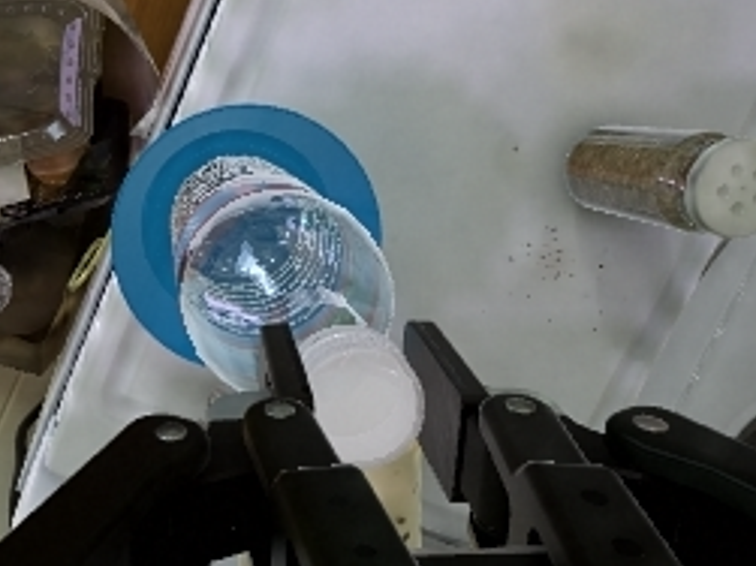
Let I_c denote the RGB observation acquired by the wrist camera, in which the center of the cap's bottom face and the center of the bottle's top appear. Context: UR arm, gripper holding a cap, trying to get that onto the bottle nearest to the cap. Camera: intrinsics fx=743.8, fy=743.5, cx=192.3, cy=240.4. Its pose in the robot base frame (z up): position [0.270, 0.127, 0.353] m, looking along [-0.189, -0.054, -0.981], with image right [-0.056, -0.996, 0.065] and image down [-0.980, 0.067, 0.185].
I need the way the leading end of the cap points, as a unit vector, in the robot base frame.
[-0.04, -0.07, -1.00]
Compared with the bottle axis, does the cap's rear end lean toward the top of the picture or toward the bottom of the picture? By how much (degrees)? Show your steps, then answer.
Leading end at x=346, y=385
10 mm back along its center line: x=355, y=402
If it were straight, that would be at x=359, y=403
The difference has a component of 1.7 px toward the top of the picture
At about 4.48 px/mm, that's 1.7 / 4.48 = 0.4 mm
Its rear end leans asin(0.4 / 10) = 2° that way, so its leading end points toward the bottom of the picture
Final answer: 2° up
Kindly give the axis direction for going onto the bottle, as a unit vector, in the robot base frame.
[0.00, 0.00, -1.00]
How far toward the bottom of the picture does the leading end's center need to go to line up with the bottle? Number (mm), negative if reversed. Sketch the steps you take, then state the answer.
Leading end at x=346, y=385, bottle at x=323, y=353
Gap along the axis ≈ 9.9 mm
Pushed straight on, it lands at x=335, y=370
Its miss has a component of 16.8 px toward the bottom of the picture
Scale that way ≈ 4.03 px/mm
Offset = 16.8 / 4.03 = 4.2 mm
Final answer: -4.2
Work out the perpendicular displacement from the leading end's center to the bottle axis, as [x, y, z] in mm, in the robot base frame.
[4.3, 2.7, 0.0]
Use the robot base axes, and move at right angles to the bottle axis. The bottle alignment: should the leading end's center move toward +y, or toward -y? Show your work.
Move to the right ≈ -2.9 mm, along [-0.06, -1.00, 0.00]
Move toward the bottom of the picture ≈ -4.2 mm, along [-1.00, 0.06, 0.00]
y: -2.9 × -1.0 + -4.2 × 0.06 = 2.6 mm
Final answer: +y
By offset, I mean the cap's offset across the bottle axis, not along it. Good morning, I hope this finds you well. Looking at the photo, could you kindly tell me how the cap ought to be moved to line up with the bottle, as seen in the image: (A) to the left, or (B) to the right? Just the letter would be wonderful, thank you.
A
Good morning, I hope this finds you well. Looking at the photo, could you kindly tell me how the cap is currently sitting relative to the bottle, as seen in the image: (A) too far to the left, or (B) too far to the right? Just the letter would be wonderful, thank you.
B
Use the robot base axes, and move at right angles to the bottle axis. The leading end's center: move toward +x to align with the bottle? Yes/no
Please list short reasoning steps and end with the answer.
Move to the right ≈ -2.9 mm, along [-0.06, -1.00, 0.00]
Move toward the bottom of the picture ≈ -4.2 mm, along [-1.00, 0.06, 0.00]
x: -2.9 × -0.06 + -4.2 × -1.0 = 4.4 mm
Final answer: yes
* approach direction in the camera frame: [-0.07, -0.19, 0.98]
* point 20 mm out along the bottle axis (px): x=346, y=385
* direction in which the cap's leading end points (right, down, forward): [0.01, -0.15, 0.99]
